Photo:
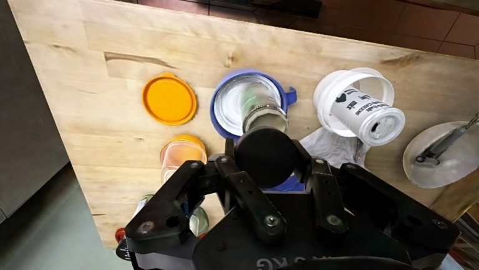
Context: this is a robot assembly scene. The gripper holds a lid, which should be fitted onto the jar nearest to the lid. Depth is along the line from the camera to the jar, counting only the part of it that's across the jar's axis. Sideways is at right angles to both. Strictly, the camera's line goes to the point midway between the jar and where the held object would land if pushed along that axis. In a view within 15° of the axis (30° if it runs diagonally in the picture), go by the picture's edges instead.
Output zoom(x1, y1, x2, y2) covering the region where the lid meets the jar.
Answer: zoom(200, 50, 330, 180)
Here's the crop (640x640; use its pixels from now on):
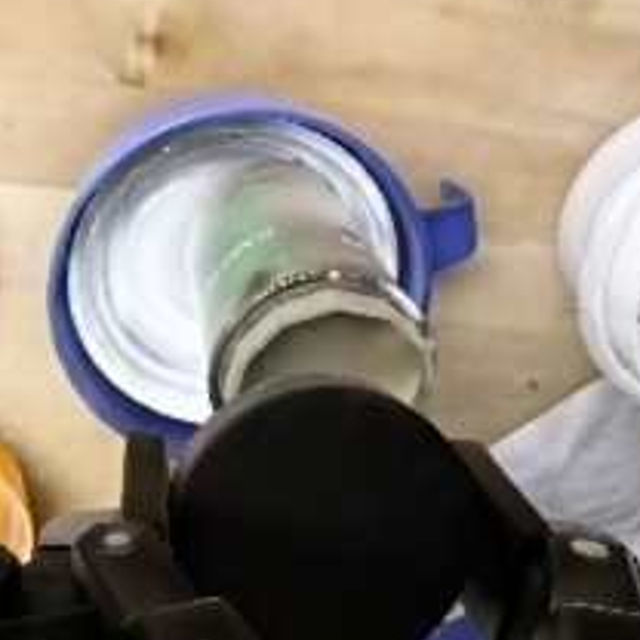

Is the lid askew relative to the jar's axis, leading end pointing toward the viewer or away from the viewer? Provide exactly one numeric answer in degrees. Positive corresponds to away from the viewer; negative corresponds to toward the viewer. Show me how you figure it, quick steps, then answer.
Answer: If it were straight, the lid would be seen about 38° from end-on
It's seen about 20° from end-on
Its tail end leans 38 - 20 = 18° toward the viewer, so its leading end points away from the viewer
So: 18

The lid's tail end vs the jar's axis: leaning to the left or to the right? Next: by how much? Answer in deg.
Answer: 6° right

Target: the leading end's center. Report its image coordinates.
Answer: [310, 516]

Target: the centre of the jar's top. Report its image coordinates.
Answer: [332, 402]

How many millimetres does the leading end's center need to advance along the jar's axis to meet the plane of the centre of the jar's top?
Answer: 36.5 mm

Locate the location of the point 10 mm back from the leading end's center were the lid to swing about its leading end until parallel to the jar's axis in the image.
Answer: [322, 553]

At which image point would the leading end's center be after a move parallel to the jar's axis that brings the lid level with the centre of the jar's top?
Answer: [277, 410]
